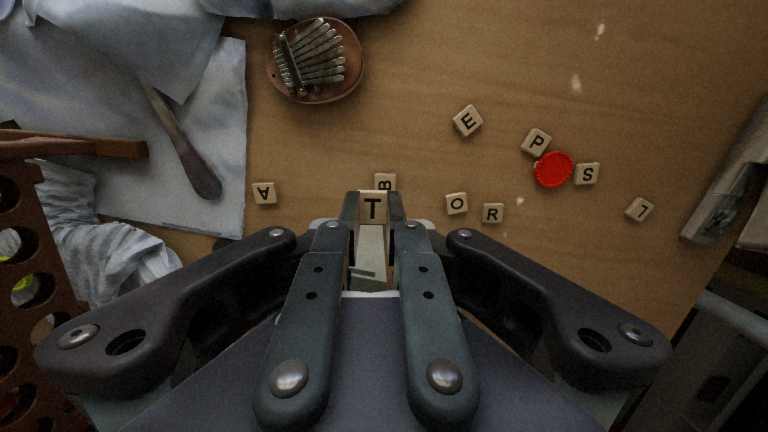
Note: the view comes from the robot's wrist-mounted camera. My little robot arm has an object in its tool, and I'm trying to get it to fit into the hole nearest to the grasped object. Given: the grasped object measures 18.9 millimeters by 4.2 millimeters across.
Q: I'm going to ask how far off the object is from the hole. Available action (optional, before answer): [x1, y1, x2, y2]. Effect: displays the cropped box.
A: [290, 170, 440, 320]
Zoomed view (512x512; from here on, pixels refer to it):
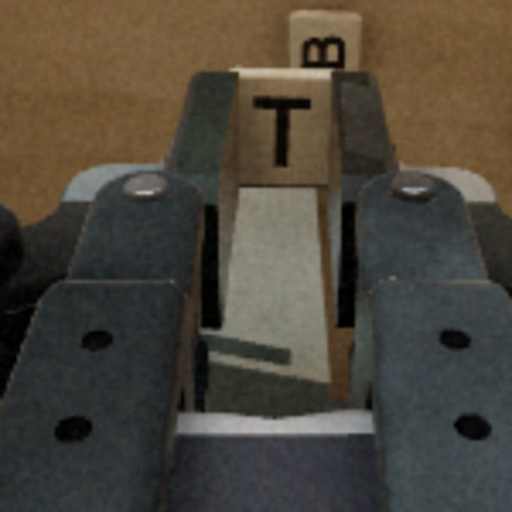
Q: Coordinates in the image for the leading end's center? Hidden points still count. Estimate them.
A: [282, 185]
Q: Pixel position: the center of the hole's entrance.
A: [237, 348]
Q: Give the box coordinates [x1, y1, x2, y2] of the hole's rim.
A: [180, 329, 292, 367]
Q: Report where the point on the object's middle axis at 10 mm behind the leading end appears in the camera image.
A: [283, 125]
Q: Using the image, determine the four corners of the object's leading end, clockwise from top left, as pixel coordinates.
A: [225, 181], [339, 183], [341, 190], [223, 188]
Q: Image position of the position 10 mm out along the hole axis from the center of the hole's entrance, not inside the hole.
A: [248, 300]
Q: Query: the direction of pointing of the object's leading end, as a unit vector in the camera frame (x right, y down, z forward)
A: [-0.03, 0.96, 0.27]
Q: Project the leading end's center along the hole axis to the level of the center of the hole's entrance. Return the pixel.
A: [238, 367]
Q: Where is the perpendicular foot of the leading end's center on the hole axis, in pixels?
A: [280, 171]
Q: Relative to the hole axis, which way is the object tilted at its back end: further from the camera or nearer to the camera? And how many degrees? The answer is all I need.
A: 3° further
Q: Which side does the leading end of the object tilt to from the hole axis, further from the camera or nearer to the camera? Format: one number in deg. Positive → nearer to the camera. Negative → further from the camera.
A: +3
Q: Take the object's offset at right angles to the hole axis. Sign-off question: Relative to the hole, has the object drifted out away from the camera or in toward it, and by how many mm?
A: In toward the camera, 6.2 mm
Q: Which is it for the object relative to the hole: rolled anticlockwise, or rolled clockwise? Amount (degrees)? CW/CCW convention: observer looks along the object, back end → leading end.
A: 1° clockwise
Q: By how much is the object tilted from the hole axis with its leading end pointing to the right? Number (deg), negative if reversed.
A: +12
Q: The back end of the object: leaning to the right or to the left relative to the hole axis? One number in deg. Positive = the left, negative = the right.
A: +12
